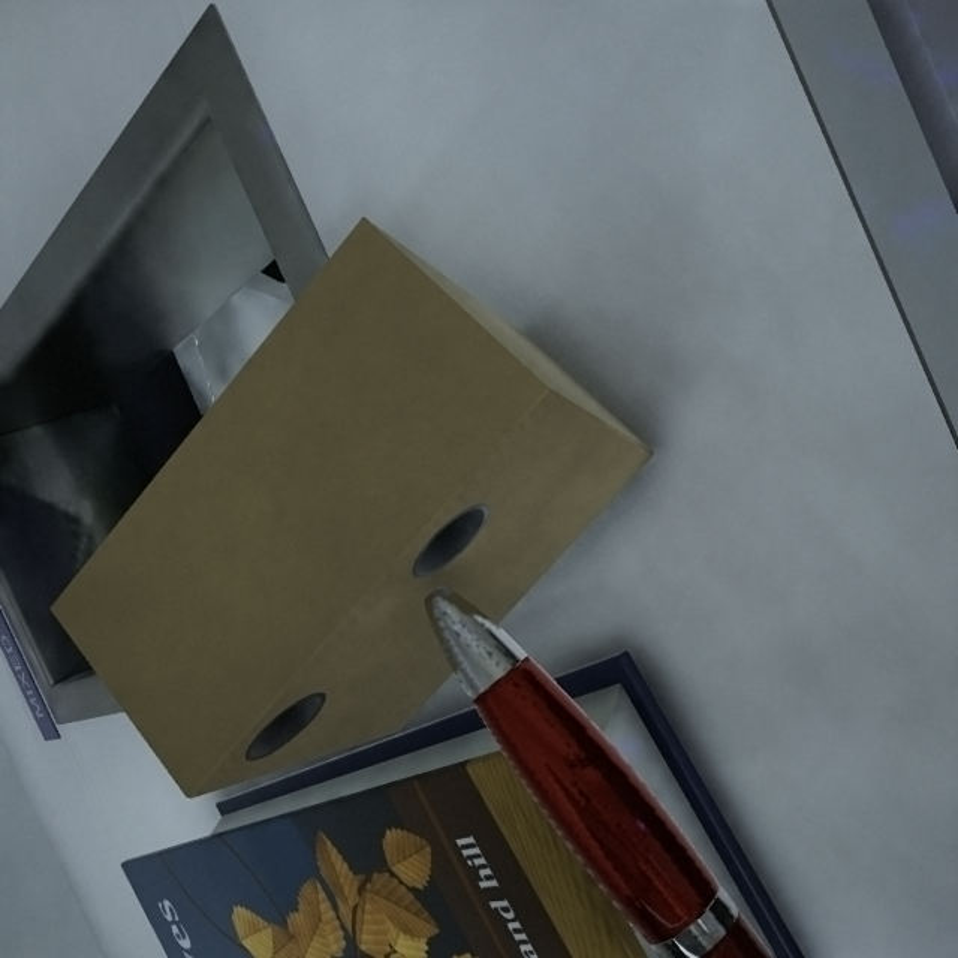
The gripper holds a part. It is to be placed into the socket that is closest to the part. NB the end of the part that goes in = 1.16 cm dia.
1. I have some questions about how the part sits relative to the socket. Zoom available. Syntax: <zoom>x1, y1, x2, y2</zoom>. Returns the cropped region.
<zoom>330, 410, 740, 820</zoom>
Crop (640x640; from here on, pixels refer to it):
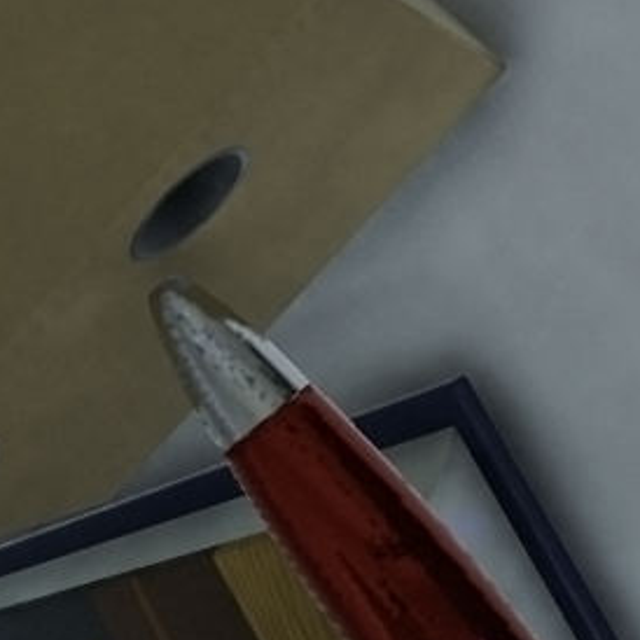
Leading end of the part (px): [162, 285]
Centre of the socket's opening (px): [190, 204]
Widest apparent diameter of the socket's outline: 137 px
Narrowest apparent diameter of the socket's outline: 43 px
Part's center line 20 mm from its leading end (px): [302, 464]
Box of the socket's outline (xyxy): [138, 154, 241, 253]
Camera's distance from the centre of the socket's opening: 13.8 cm
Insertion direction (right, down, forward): [-0.66, -0.67, 0.34]
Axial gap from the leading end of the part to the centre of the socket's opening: 3.7 mm
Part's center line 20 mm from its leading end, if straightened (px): [314, 451]
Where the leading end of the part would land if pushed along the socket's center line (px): [135, 256]

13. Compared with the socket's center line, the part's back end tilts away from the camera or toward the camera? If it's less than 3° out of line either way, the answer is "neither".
Away

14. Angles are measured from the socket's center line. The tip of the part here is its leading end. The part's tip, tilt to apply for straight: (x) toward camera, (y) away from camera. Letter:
y

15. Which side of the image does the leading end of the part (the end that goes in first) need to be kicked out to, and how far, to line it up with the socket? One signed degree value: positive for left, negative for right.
5°

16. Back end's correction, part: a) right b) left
a

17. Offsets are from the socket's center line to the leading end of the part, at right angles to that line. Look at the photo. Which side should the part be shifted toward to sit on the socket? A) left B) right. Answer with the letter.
B

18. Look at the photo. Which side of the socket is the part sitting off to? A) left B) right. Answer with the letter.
A
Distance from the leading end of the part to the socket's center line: 6.9 mm
